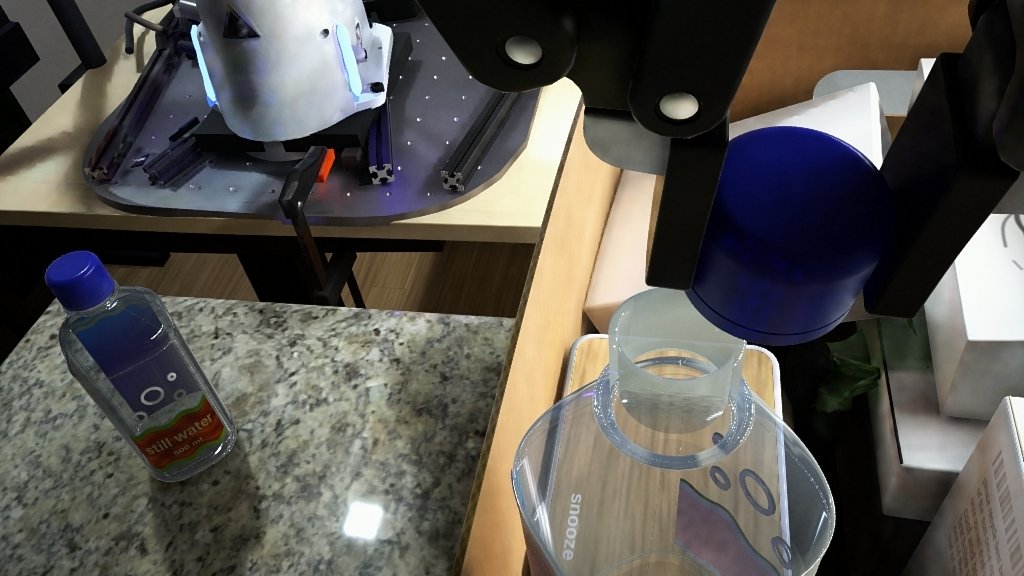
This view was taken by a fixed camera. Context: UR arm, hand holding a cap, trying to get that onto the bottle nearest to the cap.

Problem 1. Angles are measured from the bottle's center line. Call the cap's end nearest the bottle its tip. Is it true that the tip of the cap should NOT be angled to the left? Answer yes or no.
yes
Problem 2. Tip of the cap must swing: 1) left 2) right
2
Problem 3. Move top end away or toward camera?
away
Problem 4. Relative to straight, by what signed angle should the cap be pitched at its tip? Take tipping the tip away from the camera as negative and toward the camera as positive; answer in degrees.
+13°
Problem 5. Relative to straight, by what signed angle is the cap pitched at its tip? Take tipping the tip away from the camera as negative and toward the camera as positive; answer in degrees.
-13°
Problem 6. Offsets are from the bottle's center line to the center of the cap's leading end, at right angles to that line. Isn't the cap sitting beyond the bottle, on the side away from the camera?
Yes
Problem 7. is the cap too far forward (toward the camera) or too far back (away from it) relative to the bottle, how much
too far back, 6.4 mm
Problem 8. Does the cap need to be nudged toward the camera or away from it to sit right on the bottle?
Toward it
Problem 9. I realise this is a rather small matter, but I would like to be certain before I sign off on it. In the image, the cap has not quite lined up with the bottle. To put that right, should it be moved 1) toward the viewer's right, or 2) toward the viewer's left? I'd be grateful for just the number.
2
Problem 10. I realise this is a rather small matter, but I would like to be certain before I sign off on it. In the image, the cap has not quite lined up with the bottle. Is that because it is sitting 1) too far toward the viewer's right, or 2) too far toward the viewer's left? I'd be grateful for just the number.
1
